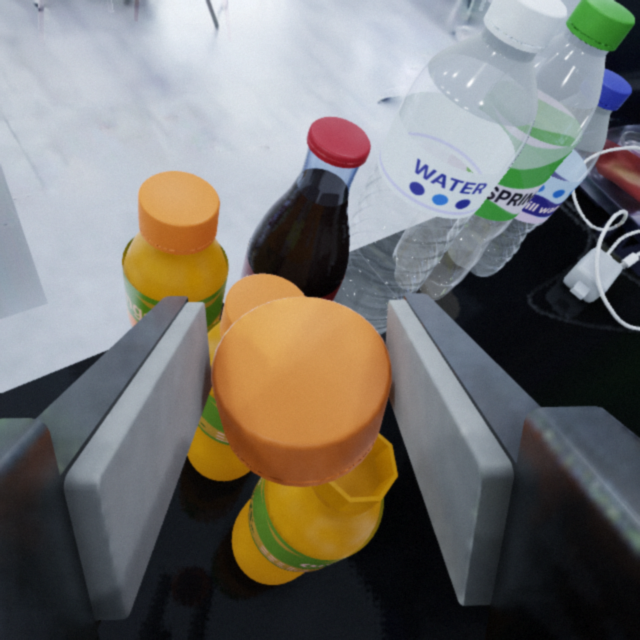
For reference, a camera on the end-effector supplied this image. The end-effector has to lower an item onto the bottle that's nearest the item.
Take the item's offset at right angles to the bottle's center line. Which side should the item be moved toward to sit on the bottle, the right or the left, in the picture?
right
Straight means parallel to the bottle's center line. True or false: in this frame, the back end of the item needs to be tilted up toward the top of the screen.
False
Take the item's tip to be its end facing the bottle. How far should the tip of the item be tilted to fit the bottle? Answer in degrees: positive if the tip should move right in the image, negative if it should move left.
-14°
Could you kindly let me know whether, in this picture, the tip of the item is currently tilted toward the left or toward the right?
The tip is tilted toward the right.
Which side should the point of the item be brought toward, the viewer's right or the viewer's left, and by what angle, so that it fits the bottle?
The viewer's left, 14°
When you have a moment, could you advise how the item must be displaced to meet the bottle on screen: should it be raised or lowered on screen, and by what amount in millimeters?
Raised, 8.1 mm
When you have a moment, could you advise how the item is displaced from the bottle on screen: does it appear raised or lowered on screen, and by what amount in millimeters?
Lowered, 8.1 mm
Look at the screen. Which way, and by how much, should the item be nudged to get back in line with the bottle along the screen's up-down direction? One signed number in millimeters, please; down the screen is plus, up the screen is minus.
-8.1 mm
